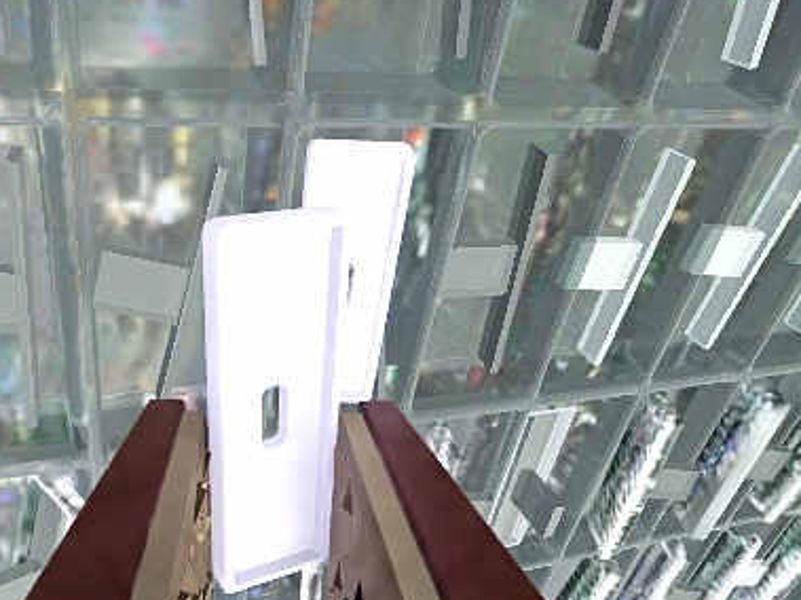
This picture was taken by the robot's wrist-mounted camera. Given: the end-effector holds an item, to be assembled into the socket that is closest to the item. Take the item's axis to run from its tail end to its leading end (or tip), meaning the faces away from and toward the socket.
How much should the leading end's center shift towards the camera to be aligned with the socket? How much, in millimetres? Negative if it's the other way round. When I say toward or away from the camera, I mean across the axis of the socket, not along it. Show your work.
Leading end at (266, 409), socket at (181, 308)
Gap along the axis ≈ 24.1 mm
Pushed straight in, it lands at (203, 289)
Its miss has a component of 7.8 px towards the camera
Scale that way ≈ 7.46 px/mm
Offset = 7.8 / 7.46 = 1.0 mm
So: -1.0

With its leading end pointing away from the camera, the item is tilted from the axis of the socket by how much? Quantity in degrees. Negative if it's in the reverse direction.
4

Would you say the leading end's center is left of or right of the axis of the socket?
Right

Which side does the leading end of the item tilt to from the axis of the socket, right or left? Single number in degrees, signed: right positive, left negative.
-11

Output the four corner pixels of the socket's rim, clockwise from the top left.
(77, 126), (284, 127), (253, 434), (100, 454)

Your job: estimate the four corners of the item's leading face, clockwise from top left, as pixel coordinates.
(199, 217), (334, 203), (313, 544), (211, 577)

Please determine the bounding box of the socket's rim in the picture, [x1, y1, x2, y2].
[77, 126, 284, 454]

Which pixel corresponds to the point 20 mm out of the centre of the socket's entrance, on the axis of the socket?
(226, 406)

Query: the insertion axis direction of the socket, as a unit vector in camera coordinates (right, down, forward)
[-0.30, -0.60, 0.74]

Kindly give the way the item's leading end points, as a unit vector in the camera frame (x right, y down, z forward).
[-0.45, -0.45, 0.77]
